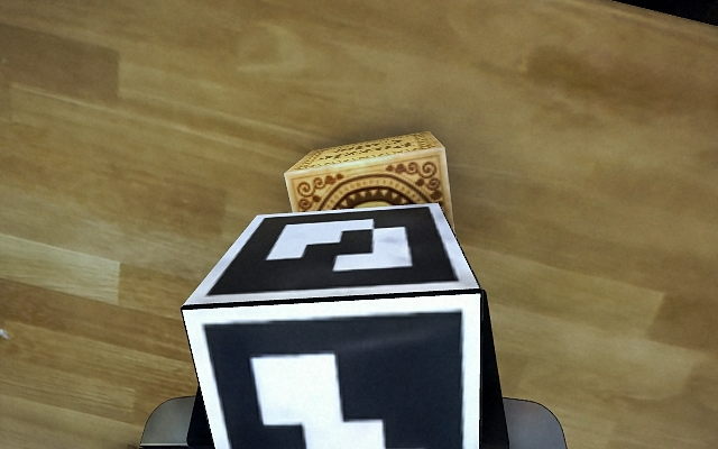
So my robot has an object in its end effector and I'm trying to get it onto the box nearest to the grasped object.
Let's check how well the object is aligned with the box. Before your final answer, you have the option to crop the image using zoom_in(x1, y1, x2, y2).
zoom_in(110, 29, 530, 449)
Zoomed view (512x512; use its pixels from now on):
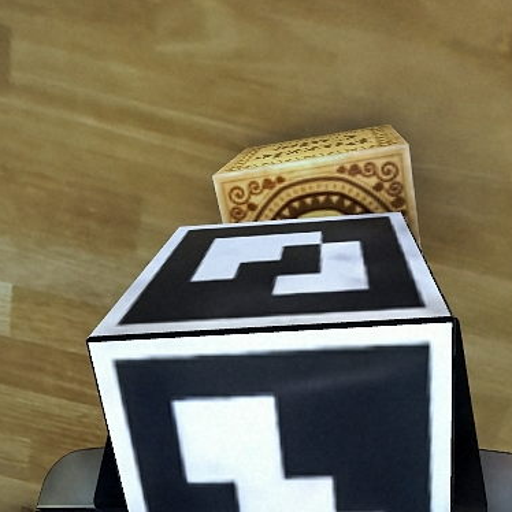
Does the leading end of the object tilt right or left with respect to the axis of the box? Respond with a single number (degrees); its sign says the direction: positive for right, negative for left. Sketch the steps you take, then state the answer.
Leading end at (298, 319)
50 mm back along its center line: (285, 455)
If it were straight, that would be at (277, 447)
The difference has a component of 9.7 px right
At about 5.79 px/mm, that's 9.7 / 5.79 = 1.7 mm
Its tail end leans asin(1.7 / 50) = 2° that way, so its leading end points left
So: -2
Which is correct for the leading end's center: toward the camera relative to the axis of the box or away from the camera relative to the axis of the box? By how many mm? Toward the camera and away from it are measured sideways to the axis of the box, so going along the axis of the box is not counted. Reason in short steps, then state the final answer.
Leading end at (298, 319), box at (324, 254)
Gap along the axis ≈ 26.2 mm
Pushed straight on, it lands at (304, 282)
Its miss has a component of 30.7 px away from the camera
Scale that way ≈ 3.08 px/mm
Offset = 30.7 / 3.08 = 10.0 mm
So: away, 10.0 mm
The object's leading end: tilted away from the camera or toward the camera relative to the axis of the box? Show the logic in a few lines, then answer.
Leading end at (298, 319)
50 mm back along its center line: (285, 455)
If it were straight, that would be at (277, 447)
The difference has a component of 7.1 px away from the camera
At about 4.83 px/mm, that's 7.1 / 4.83 = 1.5 mm
Its tail end leans asin(1.5 / 50) = 2° that way, so its leading end points toward the camera
So: toward
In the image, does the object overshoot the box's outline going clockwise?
Yes.
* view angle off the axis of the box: 19°
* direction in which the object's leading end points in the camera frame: [0.03, -0.33, 0.94]
